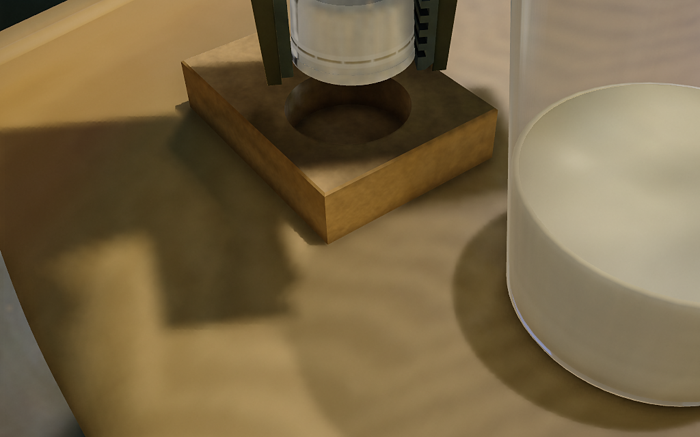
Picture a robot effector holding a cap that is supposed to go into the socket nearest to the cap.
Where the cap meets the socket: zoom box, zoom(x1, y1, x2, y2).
zoom(250, 0, 500, 250)
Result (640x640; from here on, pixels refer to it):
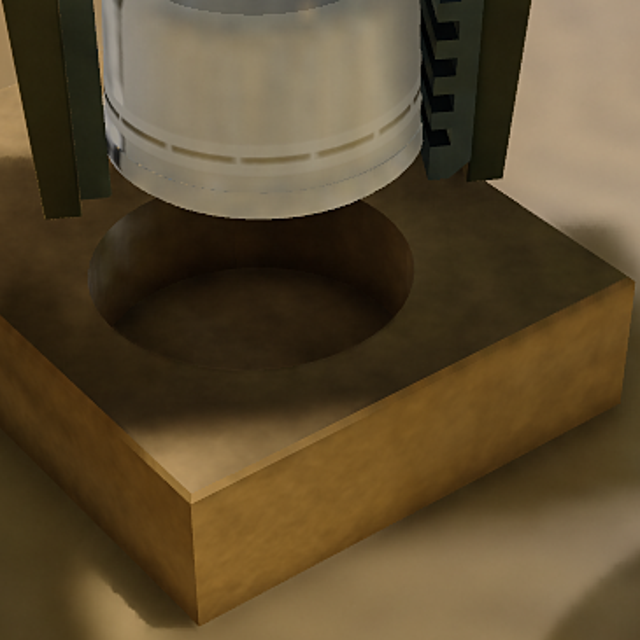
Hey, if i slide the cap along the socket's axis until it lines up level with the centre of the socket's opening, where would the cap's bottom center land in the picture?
(267, 233)
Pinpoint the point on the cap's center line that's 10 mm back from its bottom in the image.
(262, 42)
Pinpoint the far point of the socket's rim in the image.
(248, 177)
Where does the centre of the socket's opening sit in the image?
(250, 268)
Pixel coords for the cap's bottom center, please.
(264, 133)
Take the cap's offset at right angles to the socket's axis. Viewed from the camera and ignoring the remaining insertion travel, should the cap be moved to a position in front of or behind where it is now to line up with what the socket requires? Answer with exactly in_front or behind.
in_front
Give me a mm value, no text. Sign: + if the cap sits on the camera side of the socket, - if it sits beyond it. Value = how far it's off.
-6.0
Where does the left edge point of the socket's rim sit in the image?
(87, 273)
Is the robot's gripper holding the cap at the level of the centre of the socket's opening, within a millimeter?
No
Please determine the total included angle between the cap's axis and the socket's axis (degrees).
0 degrees
